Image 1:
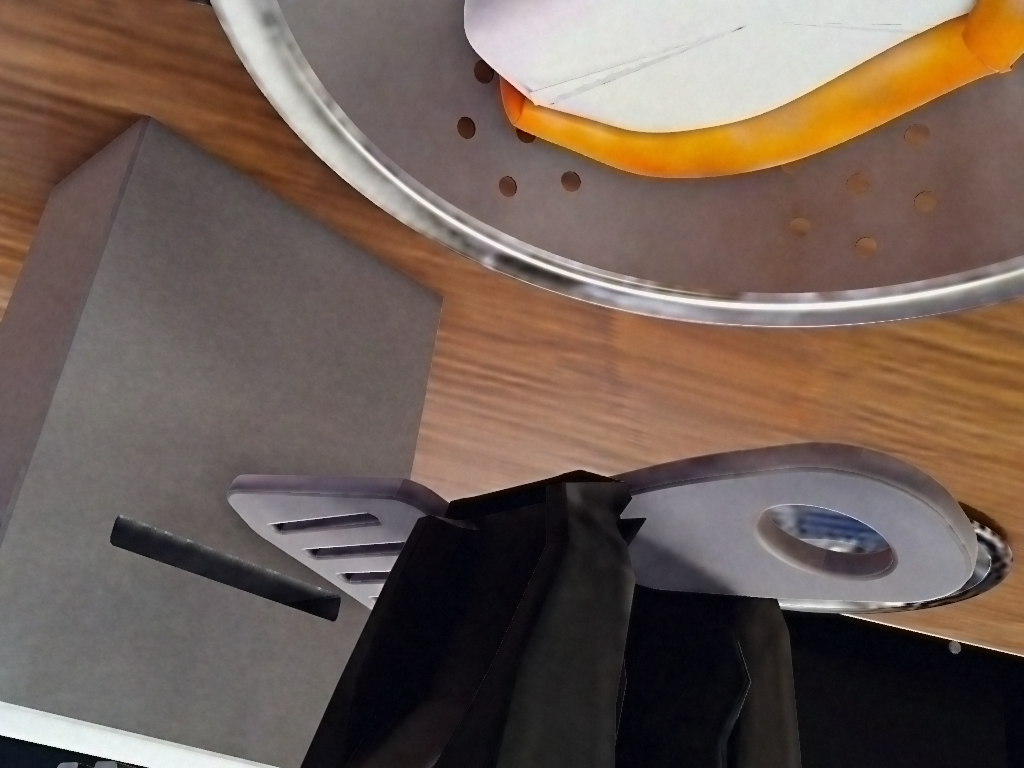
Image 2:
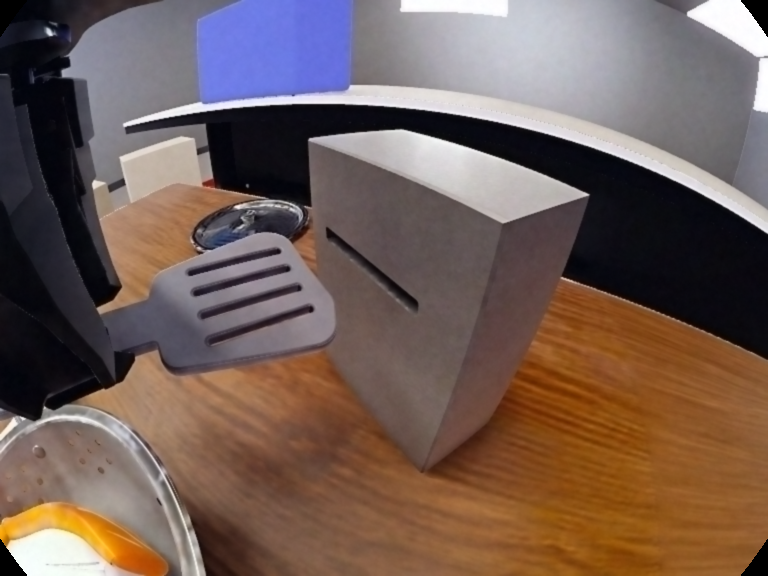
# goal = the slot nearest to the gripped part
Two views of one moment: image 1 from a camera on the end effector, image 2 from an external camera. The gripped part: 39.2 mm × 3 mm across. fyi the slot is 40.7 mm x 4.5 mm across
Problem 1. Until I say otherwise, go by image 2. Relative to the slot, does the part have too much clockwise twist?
Yes.

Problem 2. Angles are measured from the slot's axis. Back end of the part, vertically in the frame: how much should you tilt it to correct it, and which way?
4°, down

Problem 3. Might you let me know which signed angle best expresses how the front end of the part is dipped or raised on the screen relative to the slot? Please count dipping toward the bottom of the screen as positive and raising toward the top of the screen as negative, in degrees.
+4°

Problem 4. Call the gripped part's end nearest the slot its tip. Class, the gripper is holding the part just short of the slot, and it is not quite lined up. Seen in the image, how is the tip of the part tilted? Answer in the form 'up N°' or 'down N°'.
down 4°

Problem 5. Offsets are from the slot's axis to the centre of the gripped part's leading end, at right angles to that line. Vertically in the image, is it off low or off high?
High

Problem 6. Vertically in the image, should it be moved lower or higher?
Lower

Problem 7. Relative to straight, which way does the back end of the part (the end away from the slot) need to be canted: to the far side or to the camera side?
Far side

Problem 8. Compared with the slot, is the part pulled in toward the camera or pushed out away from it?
Pushed out

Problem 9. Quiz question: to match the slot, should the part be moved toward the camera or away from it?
Toward it

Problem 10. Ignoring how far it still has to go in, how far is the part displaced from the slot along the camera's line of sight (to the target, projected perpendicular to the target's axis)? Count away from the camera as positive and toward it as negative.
+6 mm

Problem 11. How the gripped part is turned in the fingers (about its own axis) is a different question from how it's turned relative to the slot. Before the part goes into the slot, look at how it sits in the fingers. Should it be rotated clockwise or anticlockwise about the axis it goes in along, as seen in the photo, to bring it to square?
It should be rotated anticlockwise.

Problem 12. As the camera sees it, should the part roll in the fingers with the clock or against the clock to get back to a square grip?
against the clock
